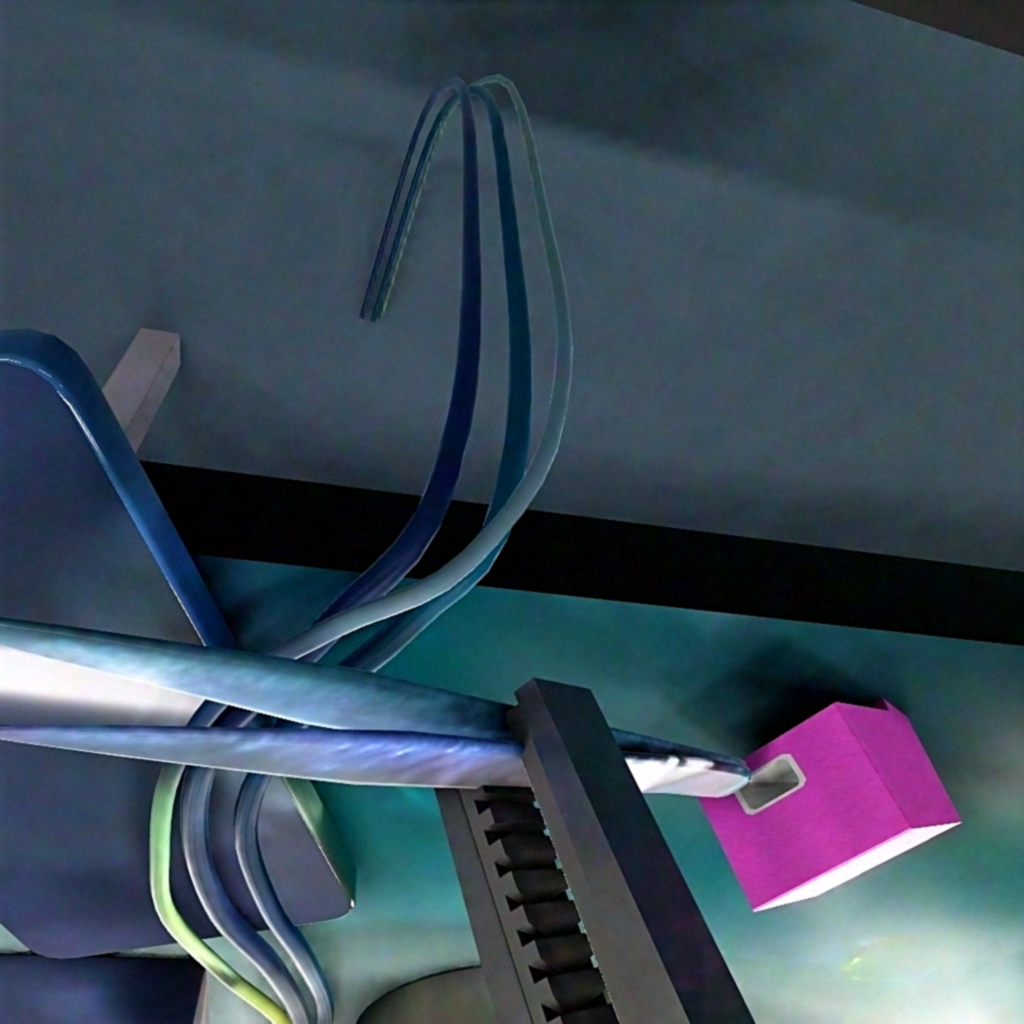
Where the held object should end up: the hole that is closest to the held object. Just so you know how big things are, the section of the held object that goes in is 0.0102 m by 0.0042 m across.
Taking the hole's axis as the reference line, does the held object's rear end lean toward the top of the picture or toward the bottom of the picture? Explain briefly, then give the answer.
Leading end at [736, 780]
50 mm back along its center line: [569, 757]
If it were straight, that would be at [572, 781]
The difference has a component of 24.0 px toward the top of the picture
At about 7.38 px/mm, that's 24.0 / 7.38 = 3.3 mm
Its rear end leans asin(3.3 / 50) = 4° that way, so its leading end points toward the bottom of the picture
Answer: Up
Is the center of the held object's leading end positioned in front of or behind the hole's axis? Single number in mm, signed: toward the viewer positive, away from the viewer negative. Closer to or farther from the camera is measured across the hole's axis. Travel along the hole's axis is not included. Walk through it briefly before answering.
Leading end at [736, 780], hole at [768, 784]
Gap along the axis ≈ 3.9 mm
Pushed straight in, it lands at [746, 780]
Its miss has a component of 21.8 px away from the viewer
Scale that way ≈ 5.08 px/mm
Offset = 21.8 / 5.08 = 4.3 mm
Answer: -4.3
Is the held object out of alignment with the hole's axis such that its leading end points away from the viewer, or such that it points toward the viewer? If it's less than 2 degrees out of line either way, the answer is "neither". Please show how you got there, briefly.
Leading end at [736, 780]
50 mm back along its center line: [569, 757]
If it were straight, that would be at [572, 781]
The difference has a component of 3.0 px away from the viewer
At about 5.68 px/mm, that's 3.0 / 5.68 = 0.5 mm
Its rear end leans asin(0.5 / 50) = 1° that way, so its leading end points toward the viewer
Answer: neither
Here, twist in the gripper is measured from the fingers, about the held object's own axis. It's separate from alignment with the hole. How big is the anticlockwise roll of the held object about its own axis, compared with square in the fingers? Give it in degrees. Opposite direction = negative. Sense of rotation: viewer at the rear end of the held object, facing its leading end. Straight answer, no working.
+2
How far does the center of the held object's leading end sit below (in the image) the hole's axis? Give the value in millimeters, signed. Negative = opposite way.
-0.7
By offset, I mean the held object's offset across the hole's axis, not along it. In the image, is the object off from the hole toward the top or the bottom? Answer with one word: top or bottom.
top
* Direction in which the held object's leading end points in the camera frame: [0.66, 0.28, 0.70]
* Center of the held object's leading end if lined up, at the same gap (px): [758, 784]
